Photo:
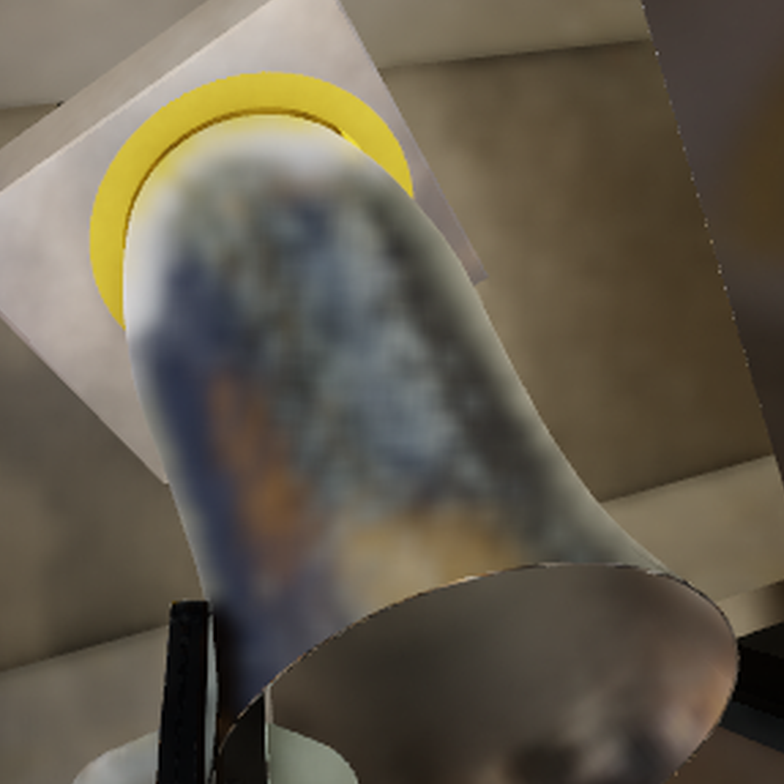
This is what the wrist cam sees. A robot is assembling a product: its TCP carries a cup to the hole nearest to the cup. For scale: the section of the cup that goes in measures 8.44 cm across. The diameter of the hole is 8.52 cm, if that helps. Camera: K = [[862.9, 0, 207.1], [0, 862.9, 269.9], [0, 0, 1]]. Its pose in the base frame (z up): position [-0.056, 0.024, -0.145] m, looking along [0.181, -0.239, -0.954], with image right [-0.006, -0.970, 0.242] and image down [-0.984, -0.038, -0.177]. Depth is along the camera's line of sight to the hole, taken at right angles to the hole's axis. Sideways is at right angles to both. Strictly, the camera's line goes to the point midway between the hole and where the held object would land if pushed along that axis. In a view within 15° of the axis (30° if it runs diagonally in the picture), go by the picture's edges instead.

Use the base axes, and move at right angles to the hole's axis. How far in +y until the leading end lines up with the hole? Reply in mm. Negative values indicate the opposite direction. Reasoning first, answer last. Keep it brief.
Move right ≈ 0.0 mm, along [0.46, -0.81, 0.36]
Move away from the camera ≈ 7.6 mm, along [-0.64, -0.58, -0.50]
y: 0.0 × -0.81 + 7.6 × -0.58 = -4.4 mm
Final answer: -4.4
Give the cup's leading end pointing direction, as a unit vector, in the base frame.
[0.65, -0.03, -0.76]
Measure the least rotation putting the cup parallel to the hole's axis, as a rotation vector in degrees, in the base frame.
[1, 3, 1]
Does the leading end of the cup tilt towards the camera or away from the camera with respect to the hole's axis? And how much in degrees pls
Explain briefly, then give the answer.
If it were straight, the cup would be seen about 30° from end-on
It's seen about 31° from end-on
Its back end leans 31 - 30 = 1° away from the camera, so its leading end points towards the camera
Final answer: Towards, 1°
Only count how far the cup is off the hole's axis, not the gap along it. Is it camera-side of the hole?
Yes.
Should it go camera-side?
No.
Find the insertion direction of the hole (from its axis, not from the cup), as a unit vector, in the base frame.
[0.62, 0.00, -0.78]
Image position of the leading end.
(256, 236)
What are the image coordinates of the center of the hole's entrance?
(256, 236)
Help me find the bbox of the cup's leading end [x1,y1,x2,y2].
[127, 113, 380, 342]
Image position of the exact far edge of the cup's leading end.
(306, 326)
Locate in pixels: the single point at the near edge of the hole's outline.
(195, 126)
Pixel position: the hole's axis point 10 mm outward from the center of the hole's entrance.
(264, 250)
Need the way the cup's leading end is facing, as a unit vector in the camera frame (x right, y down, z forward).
[-0.15, -0.51, 0.85]
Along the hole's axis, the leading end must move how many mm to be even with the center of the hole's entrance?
13.6 mm
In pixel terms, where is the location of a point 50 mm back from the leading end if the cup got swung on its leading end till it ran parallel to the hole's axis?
(304, 323)
